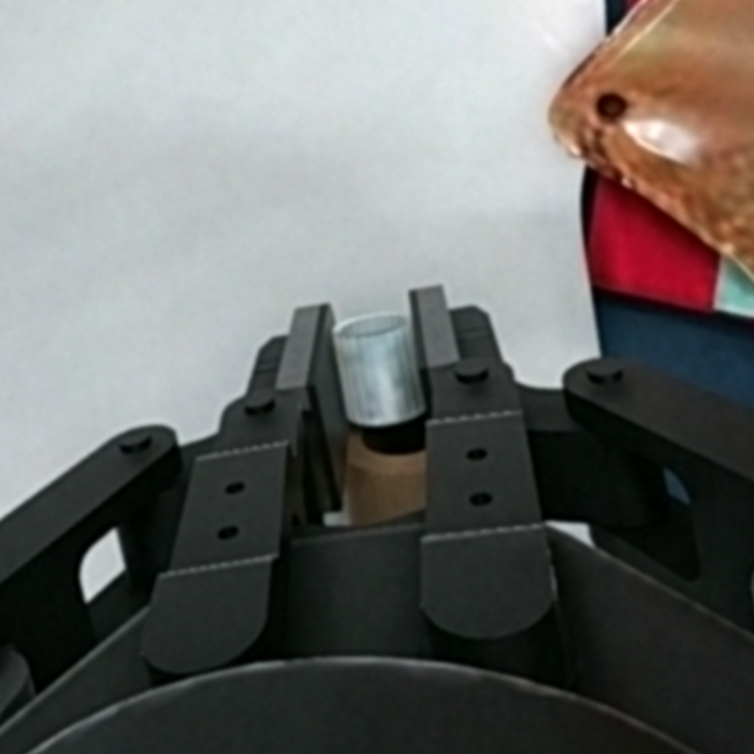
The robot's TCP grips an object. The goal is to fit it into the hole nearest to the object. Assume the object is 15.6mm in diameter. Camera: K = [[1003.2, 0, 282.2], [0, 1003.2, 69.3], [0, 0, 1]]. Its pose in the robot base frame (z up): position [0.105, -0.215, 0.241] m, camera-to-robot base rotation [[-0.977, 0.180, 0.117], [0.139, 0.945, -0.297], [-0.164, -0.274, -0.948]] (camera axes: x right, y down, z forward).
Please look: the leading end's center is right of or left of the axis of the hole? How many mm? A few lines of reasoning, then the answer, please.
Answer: Leading end at [388, 411], hole at [405, 431]
Gap along the axis ≈ 2.0 mm
Pushed straight in, it lands at [390, 420]
Its miss has a component of 12.6 px left
Scale that way ≈ 5.41 px/mm
Offset = 12.6 / 5.41 = 2.3 mm
Answer: Left, 2.3 mm

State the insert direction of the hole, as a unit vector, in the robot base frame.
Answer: [0.00, 0.91, -0.42]

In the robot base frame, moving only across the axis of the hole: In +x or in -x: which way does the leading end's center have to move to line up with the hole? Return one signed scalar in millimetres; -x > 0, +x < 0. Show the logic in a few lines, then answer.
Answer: Move right ≈ 2.3 mm, along [-1.00, -0.03, -0.07]
Move away from the camera ≈ -5.0 mm, along [0.07, -0.41, -0.91]
x: 2.3 × -1.0 + -5.0 × 0.07 = -2.6 mm
Answer: 2.6

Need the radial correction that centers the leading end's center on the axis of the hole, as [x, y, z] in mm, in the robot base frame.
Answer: [-2.7, 2.0, 4.4]

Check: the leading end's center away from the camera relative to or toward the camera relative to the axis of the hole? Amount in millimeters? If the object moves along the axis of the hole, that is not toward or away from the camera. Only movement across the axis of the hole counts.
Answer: Away, 5.0 mm

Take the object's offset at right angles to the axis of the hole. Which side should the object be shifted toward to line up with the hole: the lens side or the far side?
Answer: the lens side

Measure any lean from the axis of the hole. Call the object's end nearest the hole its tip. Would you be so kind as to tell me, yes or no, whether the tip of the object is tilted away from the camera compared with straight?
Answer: No

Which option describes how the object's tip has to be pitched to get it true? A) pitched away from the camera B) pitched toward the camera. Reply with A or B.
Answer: A

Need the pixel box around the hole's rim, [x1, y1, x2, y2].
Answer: [361, 409, 450, 456]

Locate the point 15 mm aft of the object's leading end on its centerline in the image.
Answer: [373, 332]

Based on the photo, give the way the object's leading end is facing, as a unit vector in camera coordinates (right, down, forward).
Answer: [0.18, 0.98, -0.01]

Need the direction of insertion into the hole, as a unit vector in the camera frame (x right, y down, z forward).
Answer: [0.19, 0.97, 0.12]

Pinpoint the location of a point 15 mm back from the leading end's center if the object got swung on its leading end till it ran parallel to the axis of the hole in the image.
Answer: [373, 335]
